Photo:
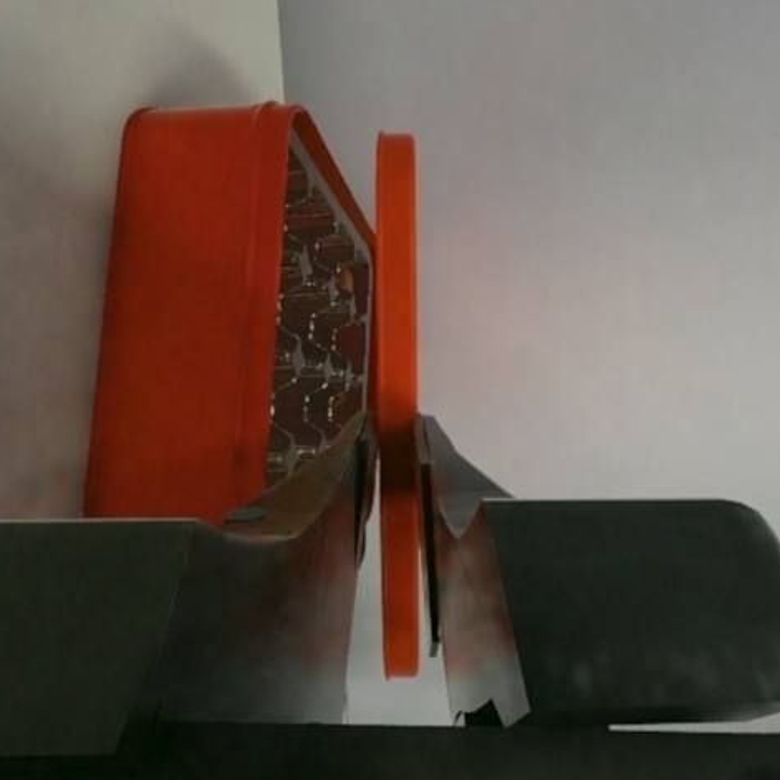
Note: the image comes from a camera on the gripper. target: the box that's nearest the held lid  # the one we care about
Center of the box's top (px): [347, 371]
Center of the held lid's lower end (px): [391, 387]
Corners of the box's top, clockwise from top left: [290, 73], [387, 255], [374, 515], [249, 652]
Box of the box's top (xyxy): [249, 73, 387, 652]
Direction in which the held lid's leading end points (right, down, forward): [-1.00, 0.01, 0.01]
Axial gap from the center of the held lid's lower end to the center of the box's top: 24 mm
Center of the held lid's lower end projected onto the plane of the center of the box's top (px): [345, 385]
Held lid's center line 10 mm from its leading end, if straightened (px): [411, 388]
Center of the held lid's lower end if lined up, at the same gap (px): [392, 372]
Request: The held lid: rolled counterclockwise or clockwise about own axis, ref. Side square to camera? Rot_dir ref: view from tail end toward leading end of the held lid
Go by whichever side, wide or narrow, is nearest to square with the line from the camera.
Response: Counterclockwise
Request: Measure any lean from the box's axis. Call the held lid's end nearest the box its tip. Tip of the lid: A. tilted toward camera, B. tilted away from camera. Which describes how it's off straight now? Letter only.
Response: A
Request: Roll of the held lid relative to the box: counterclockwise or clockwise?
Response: Counterclockwise
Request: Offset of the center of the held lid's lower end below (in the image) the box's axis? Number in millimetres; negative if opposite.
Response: 7
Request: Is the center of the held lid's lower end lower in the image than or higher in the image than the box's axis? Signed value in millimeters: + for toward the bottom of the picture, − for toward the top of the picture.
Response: 7
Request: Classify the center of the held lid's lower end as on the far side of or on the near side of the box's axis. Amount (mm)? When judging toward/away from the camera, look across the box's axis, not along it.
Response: Unclear from this view: probably between 12 mm to the near side and 1 mm to the far side. A closer look or another angle would help.
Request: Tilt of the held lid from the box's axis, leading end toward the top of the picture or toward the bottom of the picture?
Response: Down
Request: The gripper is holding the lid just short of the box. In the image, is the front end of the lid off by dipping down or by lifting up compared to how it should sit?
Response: down
